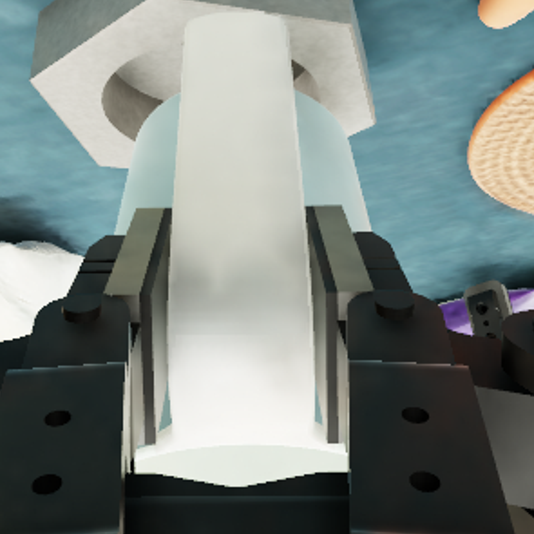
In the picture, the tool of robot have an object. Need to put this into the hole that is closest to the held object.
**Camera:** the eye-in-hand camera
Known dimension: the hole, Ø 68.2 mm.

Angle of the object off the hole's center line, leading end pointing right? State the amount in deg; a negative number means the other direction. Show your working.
Leading end at (241, 155)
50 mm back along its center line: (243, 301)
If it were straight, that would be at (248, 325)
The difference has a component of 4.8 px left
At about 3.88 px/mm, that's 4.8 / 3.88 = 1.2 mm
Its tail end leans asin(1.2 / 50) = 1° that way, so its leading end points right
Answer: +1
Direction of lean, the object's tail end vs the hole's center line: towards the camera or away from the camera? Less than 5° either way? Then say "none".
towards
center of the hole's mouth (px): (210, 104)
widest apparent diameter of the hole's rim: 218 px
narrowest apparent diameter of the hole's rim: 116 px
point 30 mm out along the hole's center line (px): (212, 192)
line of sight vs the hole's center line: 58°
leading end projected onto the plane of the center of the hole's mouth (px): (239, 103)
